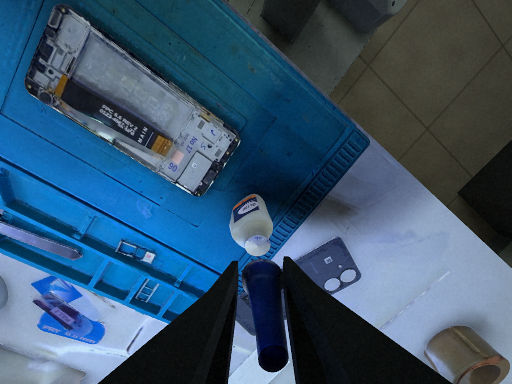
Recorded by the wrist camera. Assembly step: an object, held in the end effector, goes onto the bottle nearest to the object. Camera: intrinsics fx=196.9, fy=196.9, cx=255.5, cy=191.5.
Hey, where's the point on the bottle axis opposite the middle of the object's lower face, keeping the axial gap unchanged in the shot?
(262, 275)
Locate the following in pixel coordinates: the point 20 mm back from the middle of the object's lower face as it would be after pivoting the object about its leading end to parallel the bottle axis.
(266, 306)
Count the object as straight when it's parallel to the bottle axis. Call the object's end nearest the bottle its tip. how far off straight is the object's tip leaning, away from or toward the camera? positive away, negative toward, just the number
+9.6°
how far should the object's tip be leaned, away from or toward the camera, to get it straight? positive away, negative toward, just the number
-9.6°
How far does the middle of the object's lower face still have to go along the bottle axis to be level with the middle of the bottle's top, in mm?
28.9 mm
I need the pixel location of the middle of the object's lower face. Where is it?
(261, 275)
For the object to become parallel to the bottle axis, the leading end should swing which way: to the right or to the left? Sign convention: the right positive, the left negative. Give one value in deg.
-0.2
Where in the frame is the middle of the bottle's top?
(257, 246)
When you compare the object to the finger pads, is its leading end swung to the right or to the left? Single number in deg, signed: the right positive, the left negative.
-3.4
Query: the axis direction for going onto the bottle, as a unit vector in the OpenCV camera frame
[-0.08, -0.30, 0.95]
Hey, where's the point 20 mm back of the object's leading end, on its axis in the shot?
(265, 300)
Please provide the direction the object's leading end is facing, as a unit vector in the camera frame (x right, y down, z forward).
[-0.05, -0.14, 0.99]
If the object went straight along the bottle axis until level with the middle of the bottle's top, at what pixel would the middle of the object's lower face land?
(257, 246)
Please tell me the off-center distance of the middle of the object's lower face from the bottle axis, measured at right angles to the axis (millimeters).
0.3
